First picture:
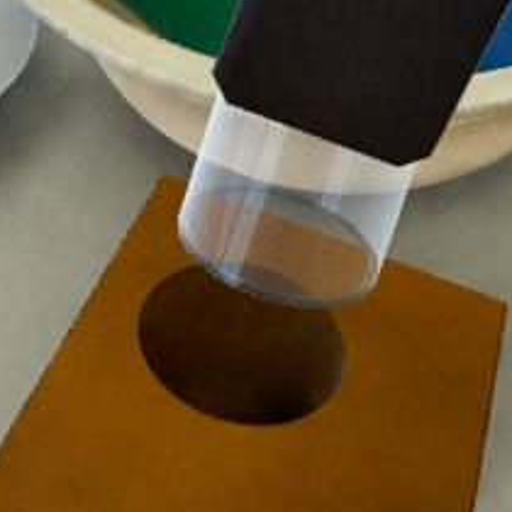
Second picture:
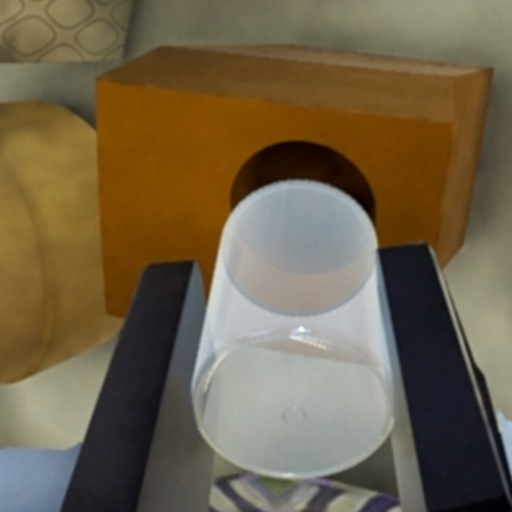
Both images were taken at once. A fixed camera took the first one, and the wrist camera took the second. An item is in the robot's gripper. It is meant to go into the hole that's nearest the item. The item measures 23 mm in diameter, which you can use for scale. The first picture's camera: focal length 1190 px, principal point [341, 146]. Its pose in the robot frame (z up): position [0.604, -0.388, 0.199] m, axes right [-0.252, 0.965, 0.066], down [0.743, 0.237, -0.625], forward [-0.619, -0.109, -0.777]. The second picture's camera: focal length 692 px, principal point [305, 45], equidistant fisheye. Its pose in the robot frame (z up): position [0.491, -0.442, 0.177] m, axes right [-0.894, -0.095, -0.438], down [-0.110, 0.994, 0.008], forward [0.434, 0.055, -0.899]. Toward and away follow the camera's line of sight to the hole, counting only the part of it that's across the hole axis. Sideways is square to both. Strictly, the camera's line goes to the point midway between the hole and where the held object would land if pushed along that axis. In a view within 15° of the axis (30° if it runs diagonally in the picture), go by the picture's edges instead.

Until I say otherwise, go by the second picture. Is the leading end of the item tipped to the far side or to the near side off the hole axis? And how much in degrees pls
Far side, 5°
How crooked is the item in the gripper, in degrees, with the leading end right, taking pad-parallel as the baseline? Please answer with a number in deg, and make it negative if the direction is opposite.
1
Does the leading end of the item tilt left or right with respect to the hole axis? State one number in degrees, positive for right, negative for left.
-10
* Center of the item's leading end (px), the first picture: [279, 243]
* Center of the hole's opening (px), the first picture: [243, 338]
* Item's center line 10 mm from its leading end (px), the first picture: [304, 167]
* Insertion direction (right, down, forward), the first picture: [-0.28, 0.75, 0.60]
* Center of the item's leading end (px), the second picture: [298, 251]
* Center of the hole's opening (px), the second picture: [301, 210]
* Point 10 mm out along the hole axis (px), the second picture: [288, 237]
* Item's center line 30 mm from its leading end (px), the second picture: [295, 375]
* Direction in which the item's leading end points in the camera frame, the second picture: [0.01, -0.18, 0.98]
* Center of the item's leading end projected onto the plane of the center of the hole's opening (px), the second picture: [315, 213]
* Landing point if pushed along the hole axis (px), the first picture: [251, 325]
